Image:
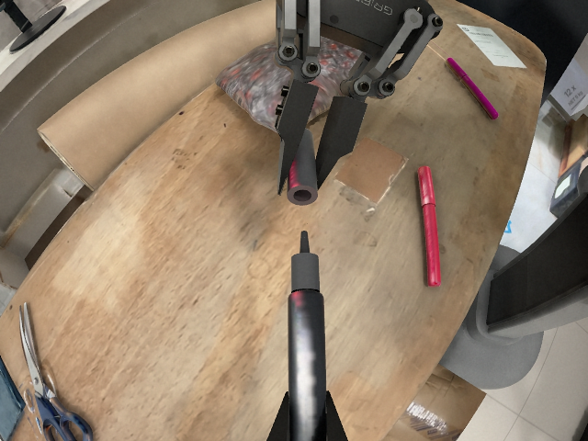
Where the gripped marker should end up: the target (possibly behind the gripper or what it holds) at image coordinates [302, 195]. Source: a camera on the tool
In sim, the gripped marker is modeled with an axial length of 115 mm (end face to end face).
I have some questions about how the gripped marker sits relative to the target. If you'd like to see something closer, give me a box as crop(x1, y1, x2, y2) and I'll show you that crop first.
crop(220, 170, 380, 330)
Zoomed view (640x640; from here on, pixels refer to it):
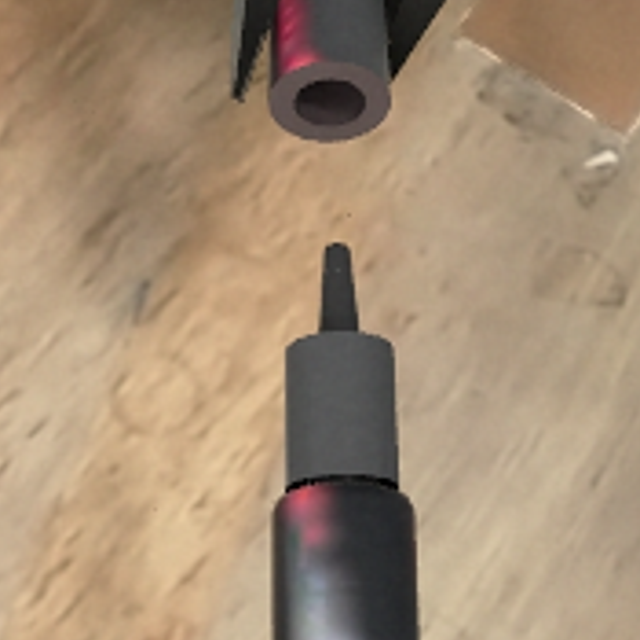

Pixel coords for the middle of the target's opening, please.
(329, 103)

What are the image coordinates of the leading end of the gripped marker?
(336, 247)

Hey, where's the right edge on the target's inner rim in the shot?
(366, 102)

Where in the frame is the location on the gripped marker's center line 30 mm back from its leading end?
(342, 514)

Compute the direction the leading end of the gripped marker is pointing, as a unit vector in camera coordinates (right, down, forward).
[-0.01, -0.88, 0.48]

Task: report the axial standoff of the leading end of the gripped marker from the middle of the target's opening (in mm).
23.6 mm

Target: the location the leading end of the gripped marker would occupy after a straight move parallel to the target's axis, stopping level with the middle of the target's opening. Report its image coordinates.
(332, 86)

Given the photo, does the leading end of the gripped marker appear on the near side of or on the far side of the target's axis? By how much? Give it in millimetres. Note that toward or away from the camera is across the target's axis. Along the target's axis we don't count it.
Near side, 3.1 mm

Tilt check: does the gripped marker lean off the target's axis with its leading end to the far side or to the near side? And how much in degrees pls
Near side, 8°

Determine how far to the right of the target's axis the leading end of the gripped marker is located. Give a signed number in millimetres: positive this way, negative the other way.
+0.4
